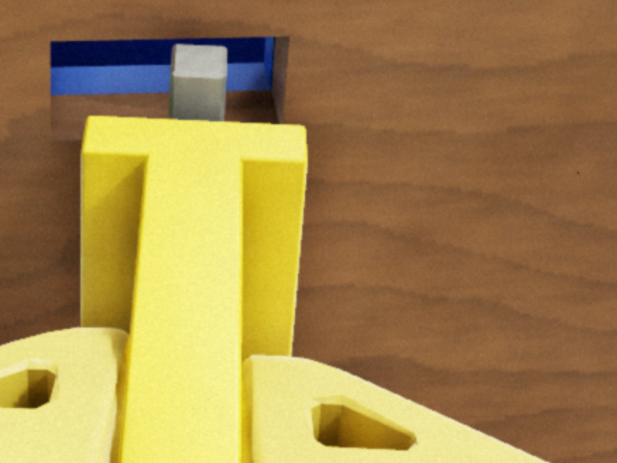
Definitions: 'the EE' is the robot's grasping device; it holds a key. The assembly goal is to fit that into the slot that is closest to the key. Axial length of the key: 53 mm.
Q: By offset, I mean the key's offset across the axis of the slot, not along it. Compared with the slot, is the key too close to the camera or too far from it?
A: Too far

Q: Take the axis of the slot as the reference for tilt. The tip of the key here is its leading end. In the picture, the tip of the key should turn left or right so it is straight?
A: left

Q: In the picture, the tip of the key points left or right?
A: right

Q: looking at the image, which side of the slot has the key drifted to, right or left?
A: right

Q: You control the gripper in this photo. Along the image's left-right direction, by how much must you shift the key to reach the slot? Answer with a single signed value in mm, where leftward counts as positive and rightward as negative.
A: +1.5 mm

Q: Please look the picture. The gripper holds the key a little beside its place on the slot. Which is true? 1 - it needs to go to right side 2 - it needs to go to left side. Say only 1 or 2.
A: 2

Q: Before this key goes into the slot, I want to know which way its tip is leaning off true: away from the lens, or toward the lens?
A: Away from the lens

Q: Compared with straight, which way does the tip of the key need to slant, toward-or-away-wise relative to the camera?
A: Toward the camera
